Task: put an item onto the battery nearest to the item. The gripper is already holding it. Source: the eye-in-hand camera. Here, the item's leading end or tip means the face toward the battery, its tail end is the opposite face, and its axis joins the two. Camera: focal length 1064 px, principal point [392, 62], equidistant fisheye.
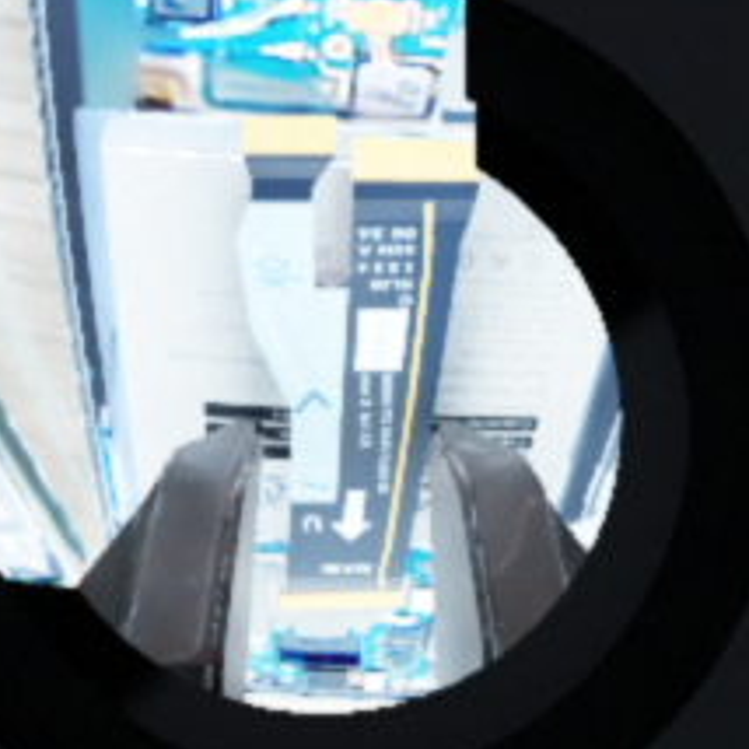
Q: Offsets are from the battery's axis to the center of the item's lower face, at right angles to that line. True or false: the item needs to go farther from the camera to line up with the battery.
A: False

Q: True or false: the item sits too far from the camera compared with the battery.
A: True
